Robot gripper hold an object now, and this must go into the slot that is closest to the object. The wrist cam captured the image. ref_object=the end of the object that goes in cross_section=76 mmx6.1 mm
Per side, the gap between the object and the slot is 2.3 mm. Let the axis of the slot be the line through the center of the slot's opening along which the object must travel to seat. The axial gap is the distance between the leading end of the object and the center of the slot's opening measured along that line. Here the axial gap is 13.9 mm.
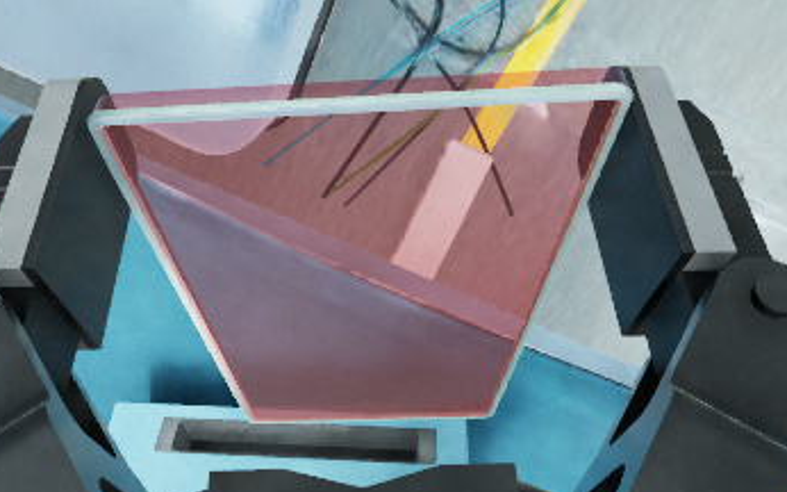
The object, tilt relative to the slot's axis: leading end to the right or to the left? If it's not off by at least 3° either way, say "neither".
neither
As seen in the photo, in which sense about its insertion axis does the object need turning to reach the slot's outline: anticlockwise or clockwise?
clockwise
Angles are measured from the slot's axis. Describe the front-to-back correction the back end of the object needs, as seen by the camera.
Leaning away from the camera
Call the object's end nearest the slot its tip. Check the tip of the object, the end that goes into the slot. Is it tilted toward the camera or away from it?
Away from it
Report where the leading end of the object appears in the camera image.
x=371, y=413
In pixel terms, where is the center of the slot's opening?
x=296, y=440
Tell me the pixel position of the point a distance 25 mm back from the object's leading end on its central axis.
x=369, y=378
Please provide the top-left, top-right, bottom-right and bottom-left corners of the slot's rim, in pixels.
x=177, y=419, x=419, y=430, x=419, y=462, x=170, y=450
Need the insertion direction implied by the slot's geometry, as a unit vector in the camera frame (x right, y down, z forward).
[0.00, 0.59, 0.81]
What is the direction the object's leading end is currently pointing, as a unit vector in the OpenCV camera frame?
[0.02, 0.55, 0.84]
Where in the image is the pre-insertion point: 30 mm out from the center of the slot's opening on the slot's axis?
x=285, y=398
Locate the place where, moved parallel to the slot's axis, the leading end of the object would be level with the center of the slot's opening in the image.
x=371, y=431
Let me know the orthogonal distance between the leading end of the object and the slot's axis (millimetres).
25
